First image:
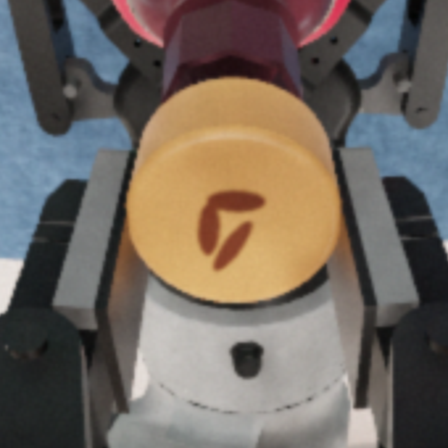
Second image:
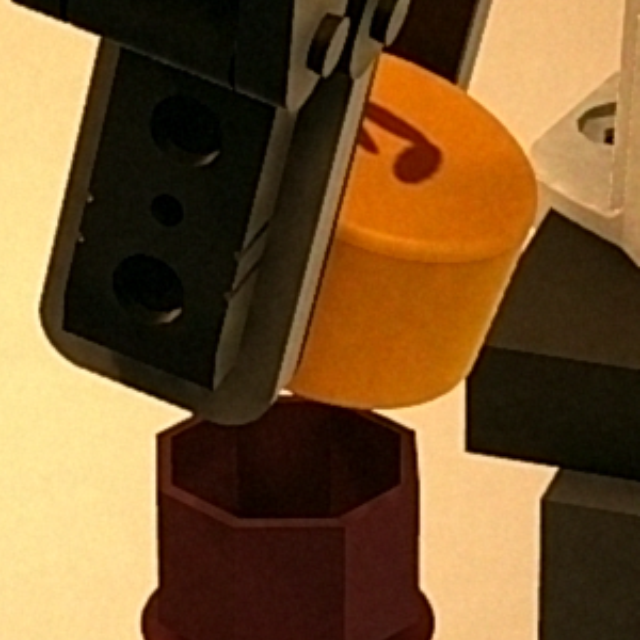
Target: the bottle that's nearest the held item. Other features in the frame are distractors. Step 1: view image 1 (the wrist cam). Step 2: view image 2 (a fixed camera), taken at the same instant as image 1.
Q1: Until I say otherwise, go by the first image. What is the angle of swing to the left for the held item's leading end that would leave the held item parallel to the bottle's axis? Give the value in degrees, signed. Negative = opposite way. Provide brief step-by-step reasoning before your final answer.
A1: Leading end at x=235, y=164
10 mm back along its center line: x=234, y=196
If it were straight, that would be at x=236, y=213
The difference has a component of 1.6 px to the left
At about 6.84 px/mm, that's 1.6 / 6.84 = 0.2 mm
Its rear end leans asin(0.2 / 10) = 1° that way, so its leading end points to the right
Answer: 1
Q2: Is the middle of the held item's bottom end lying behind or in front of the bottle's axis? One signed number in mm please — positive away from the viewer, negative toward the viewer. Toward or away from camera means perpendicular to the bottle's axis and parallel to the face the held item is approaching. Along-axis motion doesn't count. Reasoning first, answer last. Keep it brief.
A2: The first image: leading end at x=235, y=164, bottle at x=232, y=102
The second image: leading end at x=311, y=299, bottle at x=286, y=459
Let g be the gap along the axis, d the offset away from the first image's camera, and s the offset to the right in the first image
s ≈ 0.3 mm
In the first image it looks 10.0 mm out along the axis: 0.7 g + 0.72 d = 10.0
In the second image it looks 2.2 mm across the axis (right is positive): -0.93 d - 0.37 s = 2.2
Solving: g = 16.8 mm, d = -2.5 mm
Answer: -2.5
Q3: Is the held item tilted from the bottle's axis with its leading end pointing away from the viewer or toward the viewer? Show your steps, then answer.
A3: Leading end at x=235, y=164
10 mm back along its center line: x=234, y=196
If it were straight, that would be at x=236, y=213
The difference has a component of 14.2 px toward the viewer
At about 4.06 px/mm, that's 14.2 / 4.06 = 3.5 mm
Its rear end leans asin(3.5 / 10) = 20° that way, so its leading end points away from the viewer
Answer: Away
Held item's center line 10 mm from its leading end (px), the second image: x=349, y=210
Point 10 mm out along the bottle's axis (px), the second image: x=286, y=361
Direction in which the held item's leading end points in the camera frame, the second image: [-0.29, 0.76, 0.58]
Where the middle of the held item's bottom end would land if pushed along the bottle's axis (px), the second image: x=311, y=465
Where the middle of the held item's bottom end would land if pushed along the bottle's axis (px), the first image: x=233, y=92
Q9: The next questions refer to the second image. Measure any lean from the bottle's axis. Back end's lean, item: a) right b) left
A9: a
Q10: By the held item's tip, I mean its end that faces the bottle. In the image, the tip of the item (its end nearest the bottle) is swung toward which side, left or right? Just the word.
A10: left
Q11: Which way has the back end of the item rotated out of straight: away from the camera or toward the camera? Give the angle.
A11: Toward the camera, 6°
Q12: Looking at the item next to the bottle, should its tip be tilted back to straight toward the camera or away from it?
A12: Its tip should be tilted back toward the camera.
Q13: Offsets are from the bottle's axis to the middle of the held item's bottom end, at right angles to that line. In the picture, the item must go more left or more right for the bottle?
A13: More left
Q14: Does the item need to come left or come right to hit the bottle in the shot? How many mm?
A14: Left, 2.2 mm
